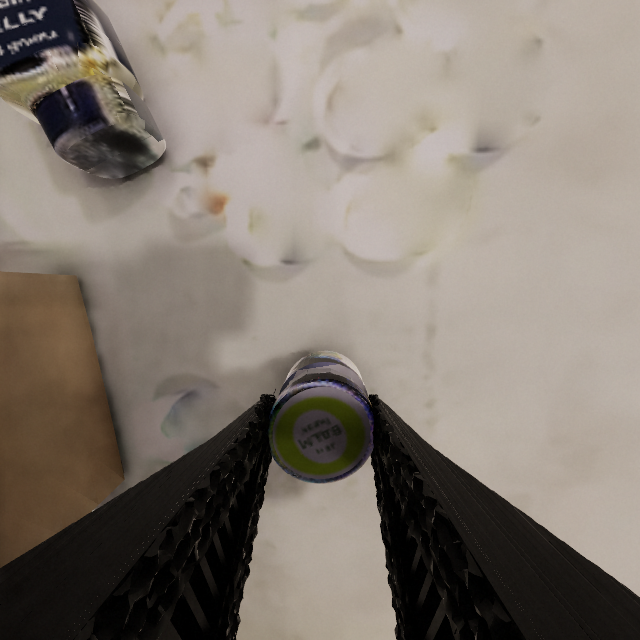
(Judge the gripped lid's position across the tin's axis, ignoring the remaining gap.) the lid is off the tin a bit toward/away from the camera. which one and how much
away, 2.5 mm
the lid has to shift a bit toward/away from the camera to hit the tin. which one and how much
toward, 2.5 mm
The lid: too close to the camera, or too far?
Too far
